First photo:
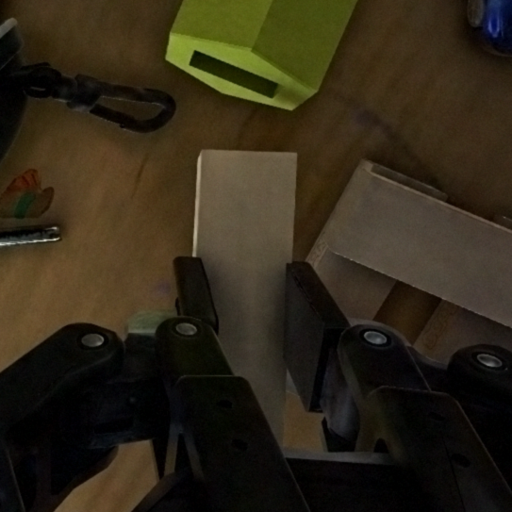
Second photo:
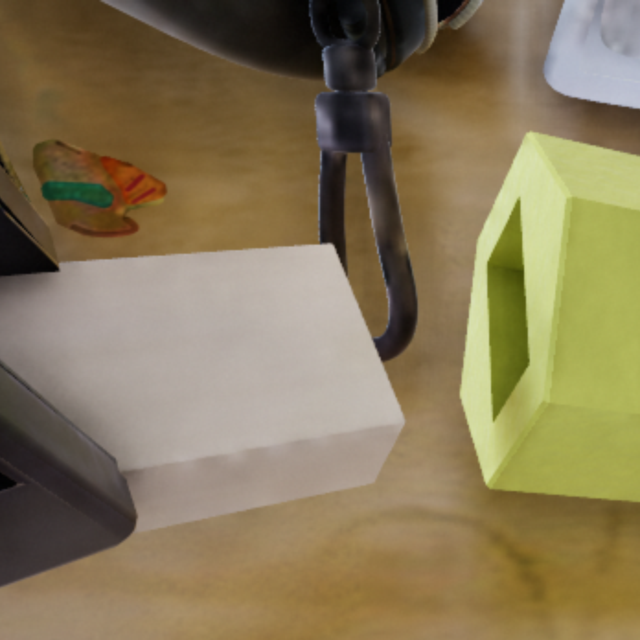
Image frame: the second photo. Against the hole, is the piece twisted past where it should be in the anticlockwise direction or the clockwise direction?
anticlockwise
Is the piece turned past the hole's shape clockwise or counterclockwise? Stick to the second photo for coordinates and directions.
counterclockwise
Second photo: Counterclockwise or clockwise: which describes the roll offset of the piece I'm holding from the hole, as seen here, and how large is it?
Counterclockwise, 3°.
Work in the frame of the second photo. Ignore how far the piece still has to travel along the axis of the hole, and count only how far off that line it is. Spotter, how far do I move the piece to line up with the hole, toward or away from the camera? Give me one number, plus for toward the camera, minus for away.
-6 mm
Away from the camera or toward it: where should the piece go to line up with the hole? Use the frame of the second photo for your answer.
Away from it
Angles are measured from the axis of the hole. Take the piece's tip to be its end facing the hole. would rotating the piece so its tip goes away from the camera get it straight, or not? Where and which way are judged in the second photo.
no
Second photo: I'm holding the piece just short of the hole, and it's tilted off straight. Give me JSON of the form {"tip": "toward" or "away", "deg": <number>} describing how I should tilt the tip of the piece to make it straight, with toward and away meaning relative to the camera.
{"tip": "toward", "deg": 14}
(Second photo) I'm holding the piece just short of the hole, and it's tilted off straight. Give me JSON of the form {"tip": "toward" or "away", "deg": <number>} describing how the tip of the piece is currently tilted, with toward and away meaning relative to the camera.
{"tip": "away", "deg": 14}
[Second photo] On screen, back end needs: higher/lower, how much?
Higher, 14°
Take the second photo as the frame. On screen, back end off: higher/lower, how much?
Lower, 14°
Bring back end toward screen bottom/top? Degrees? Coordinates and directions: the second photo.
Toward screen top, 14°
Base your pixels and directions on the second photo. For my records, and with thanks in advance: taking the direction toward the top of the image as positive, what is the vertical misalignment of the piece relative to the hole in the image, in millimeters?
-9 mm
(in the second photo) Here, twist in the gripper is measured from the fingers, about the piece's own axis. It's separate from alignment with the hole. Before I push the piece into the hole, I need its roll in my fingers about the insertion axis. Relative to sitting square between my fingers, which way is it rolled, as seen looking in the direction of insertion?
Counterclockwise
